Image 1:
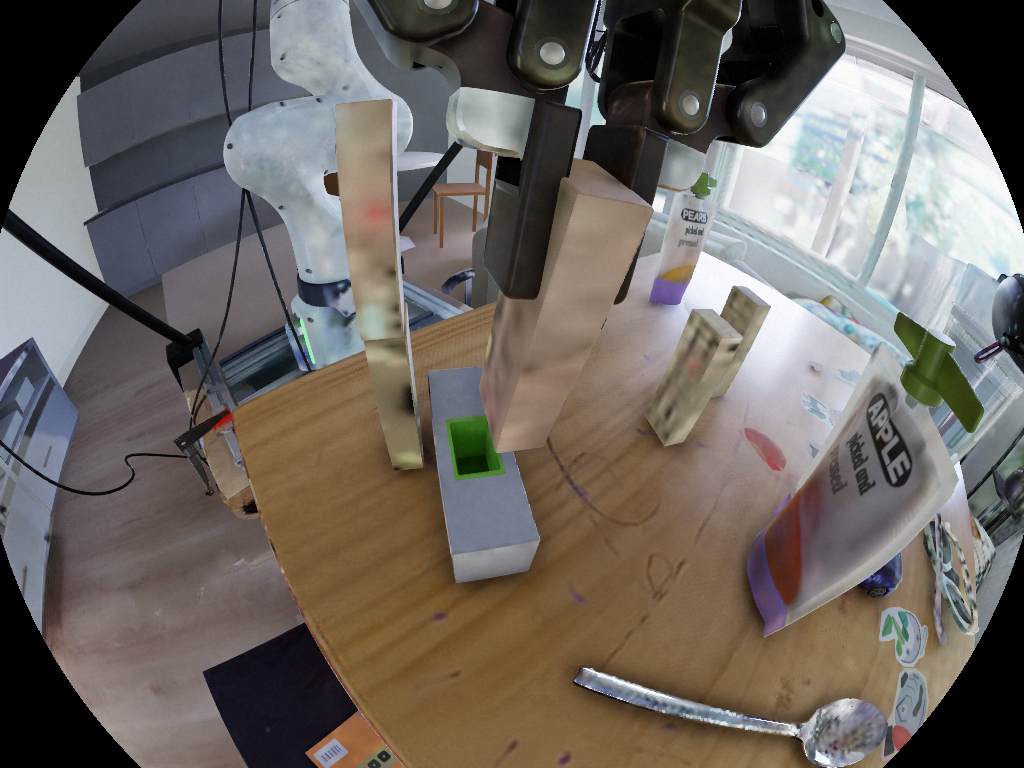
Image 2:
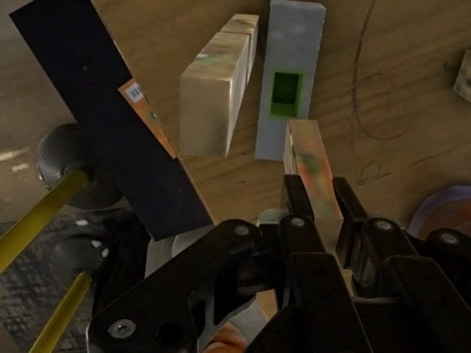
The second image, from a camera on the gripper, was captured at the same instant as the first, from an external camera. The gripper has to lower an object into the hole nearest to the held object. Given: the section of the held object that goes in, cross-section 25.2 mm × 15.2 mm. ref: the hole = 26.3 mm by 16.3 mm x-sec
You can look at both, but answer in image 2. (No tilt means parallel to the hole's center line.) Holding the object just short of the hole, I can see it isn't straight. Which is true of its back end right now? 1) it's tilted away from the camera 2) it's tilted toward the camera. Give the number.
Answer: 1
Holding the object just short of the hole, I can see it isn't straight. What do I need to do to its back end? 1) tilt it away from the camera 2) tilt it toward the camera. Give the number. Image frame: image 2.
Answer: 2
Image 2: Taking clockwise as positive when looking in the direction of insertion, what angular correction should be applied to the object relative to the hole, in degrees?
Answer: 2°
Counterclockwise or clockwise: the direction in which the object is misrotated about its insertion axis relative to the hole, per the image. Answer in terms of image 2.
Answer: counterclockwise
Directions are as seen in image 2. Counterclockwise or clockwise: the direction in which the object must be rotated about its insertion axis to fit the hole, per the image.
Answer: clockwise
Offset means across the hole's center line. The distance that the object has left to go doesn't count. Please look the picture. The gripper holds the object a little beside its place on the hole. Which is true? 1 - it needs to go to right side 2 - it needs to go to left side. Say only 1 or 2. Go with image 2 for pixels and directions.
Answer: 2
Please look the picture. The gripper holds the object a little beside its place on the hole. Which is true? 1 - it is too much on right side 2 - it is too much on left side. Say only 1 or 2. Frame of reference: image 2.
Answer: 1
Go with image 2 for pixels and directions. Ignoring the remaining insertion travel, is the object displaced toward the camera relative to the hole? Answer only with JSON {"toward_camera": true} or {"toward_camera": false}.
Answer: {"toward_camera": false}
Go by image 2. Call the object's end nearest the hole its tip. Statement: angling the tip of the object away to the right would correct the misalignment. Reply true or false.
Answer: true
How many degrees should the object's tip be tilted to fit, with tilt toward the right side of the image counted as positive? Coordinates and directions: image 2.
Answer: 2°
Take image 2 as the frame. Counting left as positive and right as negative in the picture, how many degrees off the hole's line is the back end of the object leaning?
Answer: -2°
